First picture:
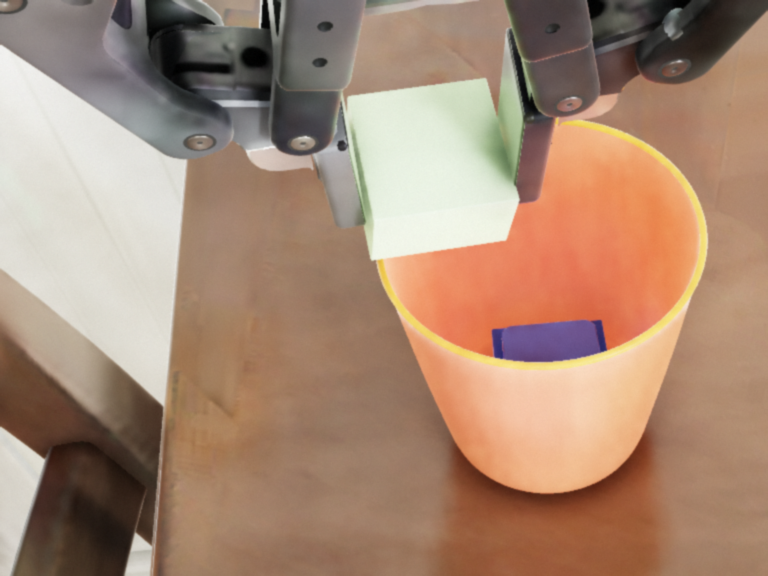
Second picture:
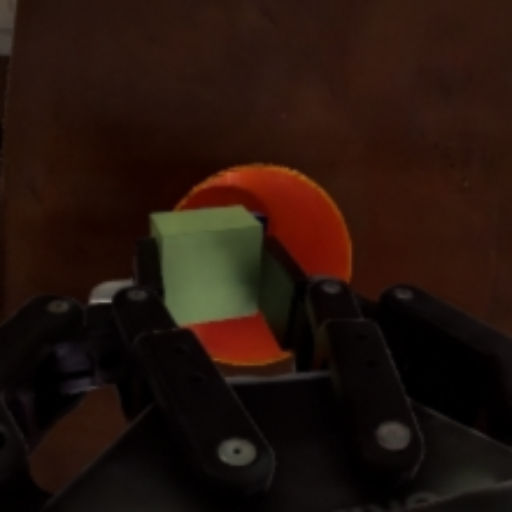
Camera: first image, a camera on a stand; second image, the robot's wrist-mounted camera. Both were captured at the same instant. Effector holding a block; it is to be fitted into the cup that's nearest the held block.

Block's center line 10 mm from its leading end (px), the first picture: (428, 168)
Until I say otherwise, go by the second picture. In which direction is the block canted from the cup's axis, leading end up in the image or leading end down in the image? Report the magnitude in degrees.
14° up
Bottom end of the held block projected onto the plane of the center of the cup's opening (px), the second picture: (192, 247)
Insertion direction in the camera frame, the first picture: [0.15, 0.60, 0.78]
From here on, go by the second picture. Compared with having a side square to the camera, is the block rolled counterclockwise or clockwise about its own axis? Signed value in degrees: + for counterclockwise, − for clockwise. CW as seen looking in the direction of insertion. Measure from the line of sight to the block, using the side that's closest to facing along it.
-31
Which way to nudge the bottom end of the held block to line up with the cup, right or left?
Right
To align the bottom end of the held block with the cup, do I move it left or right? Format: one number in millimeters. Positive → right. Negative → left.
24.2
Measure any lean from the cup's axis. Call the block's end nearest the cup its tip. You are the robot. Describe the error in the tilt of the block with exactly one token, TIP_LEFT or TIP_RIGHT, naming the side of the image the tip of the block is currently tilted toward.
TIP_LEFT
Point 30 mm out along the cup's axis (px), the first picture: (532, 141)
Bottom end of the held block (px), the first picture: (425, 190)
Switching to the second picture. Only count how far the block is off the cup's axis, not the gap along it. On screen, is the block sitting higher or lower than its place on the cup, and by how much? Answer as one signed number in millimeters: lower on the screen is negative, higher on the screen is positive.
+8.1 mm
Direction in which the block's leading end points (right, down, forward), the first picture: [-0.05, 0.42, 0.91]
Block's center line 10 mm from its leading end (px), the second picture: (204, 265)
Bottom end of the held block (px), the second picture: (196, 253)
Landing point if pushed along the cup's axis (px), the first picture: (431, 225)
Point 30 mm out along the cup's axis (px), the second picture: (278, 286)
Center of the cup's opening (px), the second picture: (256, 268)
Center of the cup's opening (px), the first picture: (537, 231)
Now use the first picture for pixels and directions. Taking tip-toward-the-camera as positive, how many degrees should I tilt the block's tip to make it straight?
13 degrees
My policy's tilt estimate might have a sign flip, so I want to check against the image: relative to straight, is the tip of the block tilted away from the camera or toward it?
The tip is tilted away from the camera.
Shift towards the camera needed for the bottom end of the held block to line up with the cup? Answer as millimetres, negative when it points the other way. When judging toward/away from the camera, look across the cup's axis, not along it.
5.8
